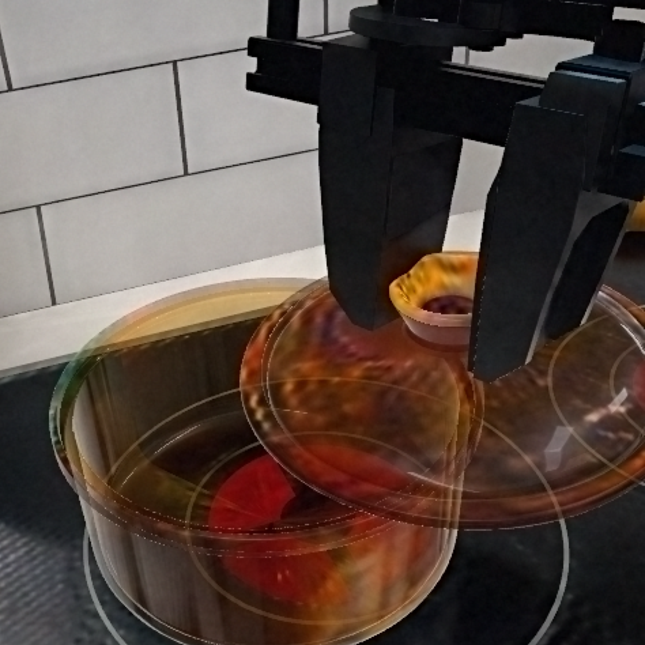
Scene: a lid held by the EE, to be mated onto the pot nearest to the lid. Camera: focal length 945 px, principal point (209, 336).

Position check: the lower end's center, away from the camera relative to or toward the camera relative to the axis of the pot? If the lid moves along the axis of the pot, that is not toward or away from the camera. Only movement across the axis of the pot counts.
toward

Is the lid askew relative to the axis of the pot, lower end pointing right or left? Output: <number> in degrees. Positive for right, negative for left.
2

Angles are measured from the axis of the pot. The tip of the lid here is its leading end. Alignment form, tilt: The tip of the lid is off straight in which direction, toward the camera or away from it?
The tip is off straight by 3° away from the camera.

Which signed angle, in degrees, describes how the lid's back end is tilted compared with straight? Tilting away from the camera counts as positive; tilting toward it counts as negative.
-3°

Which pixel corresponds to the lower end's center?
(452, 371)

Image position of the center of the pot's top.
(262, 390)

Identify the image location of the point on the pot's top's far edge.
(276, 285)

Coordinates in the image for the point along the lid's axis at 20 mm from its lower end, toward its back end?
(455, 286)

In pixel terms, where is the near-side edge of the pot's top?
(243, 541)

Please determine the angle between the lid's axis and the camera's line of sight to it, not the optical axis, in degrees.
52°

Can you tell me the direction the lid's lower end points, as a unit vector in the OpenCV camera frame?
[0.12, 0.81, 0.58]

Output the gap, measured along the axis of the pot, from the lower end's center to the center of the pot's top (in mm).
5 mm

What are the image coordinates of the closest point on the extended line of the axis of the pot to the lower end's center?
(261, 368)
